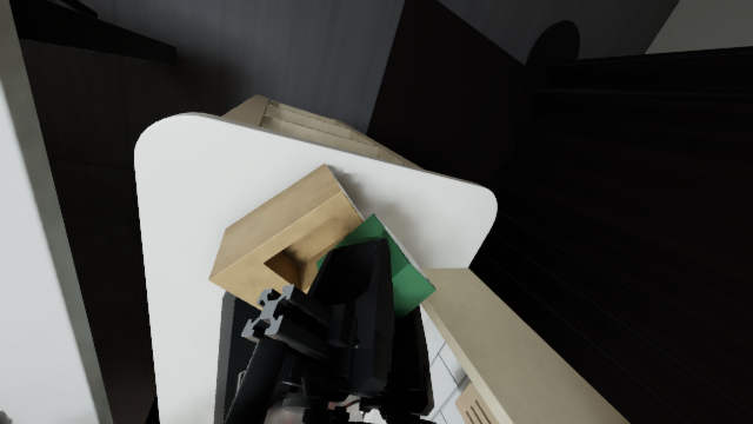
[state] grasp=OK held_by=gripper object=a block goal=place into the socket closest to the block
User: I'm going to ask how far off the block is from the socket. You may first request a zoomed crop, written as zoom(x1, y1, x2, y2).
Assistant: zoom(170, 100, 490, 420)
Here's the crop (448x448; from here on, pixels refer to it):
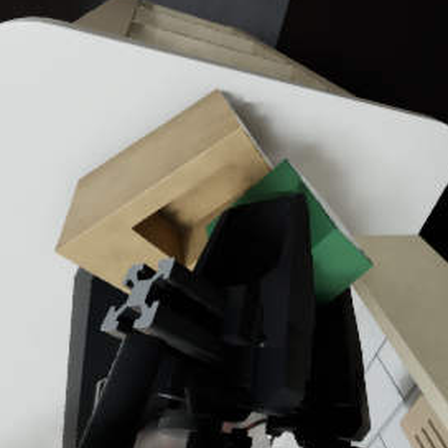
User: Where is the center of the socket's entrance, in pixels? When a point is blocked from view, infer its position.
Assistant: [207, 218]
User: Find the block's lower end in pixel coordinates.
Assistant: [265, 209]
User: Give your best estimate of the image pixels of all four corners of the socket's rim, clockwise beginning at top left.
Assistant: [130, 228], [232, 159], [271, 209], [185, 268]
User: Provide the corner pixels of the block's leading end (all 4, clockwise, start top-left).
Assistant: [204, 226], [285, 157], [320, 194], [248, 255]
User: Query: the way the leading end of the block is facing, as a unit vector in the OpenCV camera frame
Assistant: [-0.37, -0.48, 0.80]
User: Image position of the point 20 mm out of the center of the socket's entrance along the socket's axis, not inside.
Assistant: [215, 254]
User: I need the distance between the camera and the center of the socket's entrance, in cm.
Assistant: 12.9 cm
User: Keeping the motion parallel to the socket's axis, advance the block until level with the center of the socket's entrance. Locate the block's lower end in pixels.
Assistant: [257, 194]
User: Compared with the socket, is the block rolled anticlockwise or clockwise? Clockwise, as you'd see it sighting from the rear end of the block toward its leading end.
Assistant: Anticlockwise
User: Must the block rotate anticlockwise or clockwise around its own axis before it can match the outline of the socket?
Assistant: Clockwise
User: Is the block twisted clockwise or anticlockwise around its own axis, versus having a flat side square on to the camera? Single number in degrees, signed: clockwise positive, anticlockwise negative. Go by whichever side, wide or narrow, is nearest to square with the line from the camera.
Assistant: -18
